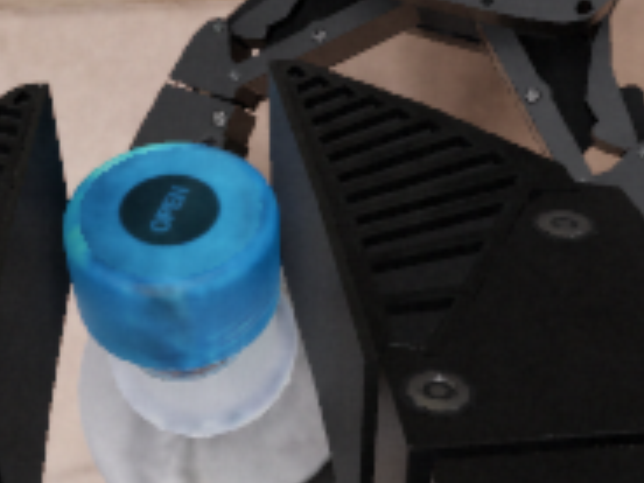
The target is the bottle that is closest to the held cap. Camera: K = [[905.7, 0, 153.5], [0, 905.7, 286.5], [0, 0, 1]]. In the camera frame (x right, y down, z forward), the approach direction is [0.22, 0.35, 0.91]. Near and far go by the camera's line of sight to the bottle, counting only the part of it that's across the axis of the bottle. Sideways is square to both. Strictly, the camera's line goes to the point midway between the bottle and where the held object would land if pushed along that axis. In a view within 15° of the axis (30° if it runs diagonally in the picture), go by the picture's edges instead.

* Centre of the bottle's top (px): (184, 311)
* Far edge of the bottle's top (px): (150, 250)
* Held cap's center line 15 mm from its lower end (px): (170, 219)
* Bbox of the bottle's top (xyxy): [109, 240, 262, 387]
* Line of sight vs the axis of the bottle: 22.1°
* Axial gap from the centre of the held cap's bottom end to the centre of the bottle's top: 8.4 mm
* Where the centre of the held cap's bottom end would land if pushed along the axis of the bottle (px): (187, 307)
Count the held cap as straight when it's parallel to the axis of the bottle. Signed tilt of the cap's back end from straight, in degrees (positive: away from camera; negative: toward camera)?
+14.5°
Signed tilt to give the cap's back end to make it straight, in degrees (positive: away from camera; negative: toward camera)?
-14.5°
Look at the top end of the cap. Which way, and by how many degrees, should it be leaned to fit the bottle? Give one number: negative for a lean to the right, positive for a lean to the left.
+14.7°
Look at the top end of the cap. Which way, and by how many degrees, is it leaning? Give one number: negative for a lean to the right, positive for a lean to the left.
-14.7°
